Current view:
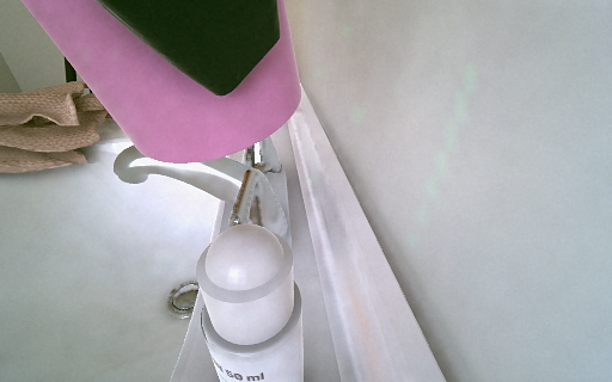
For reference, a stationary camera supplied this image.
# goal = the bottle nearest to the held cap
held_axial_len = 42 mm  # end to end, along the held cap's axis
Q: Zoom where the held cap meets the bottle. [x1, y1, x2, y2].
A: [40, 50, 310, 320]
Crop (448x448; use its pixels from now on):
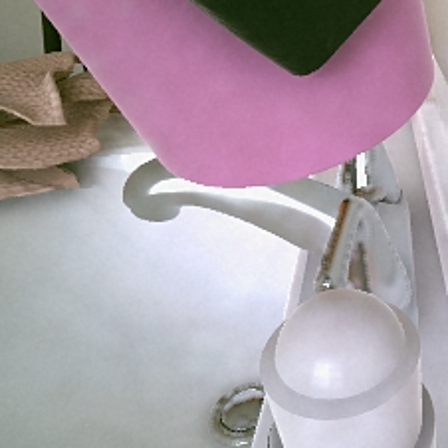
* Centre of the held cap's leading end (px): (298, 94)
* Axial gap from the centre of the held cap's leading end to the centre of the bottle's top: 38.0 mm

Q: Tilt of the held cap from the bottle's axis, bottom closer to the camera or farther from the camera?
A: Farther

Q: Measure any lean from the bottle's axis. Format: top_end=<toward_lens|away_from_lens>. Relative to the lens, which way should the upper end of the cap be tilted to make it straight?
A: top_end=away_from_lens
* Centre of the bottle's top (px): (335, 306)
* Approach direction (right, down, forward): [-0.01, 0.82, 0.57]
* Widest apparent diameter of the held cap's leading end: 290 px
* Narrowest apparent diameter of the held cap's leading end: 137 px
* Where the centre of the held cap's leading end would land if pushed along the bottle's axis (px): (333, 305)
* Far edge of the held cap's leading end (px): (284, 41)

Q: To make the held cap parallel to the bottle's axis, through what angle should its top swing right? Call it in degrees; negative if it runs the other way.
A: 13

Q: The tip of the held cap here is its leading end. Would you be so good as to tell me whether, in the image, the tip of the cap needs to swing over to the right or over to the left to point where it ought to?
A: It needs to swing 13° over to the left.
